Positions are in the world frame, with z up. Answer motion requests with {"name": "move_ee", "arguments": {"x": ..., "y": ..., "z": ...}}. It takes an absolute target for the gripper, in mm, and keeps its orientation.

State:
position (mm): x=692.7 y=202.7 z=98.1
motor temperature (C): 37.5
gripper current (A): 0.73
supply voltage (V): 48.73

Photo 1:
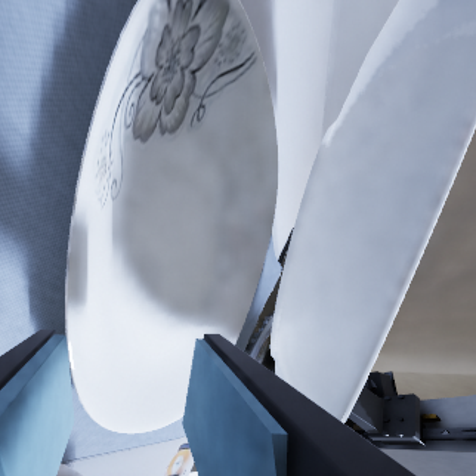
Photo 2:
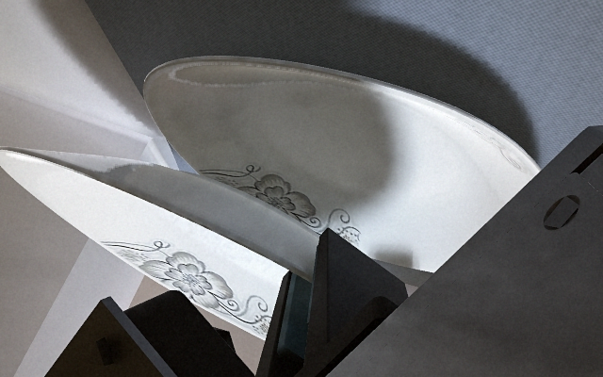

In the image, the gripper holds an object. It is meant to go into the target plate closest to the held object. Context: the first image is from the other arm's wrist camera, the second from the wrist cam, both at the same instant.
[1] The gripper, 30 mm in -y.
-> {"name": "move_ee", "arguments": {"x": 692.7, "y": 172.7, "z": 98.1}}
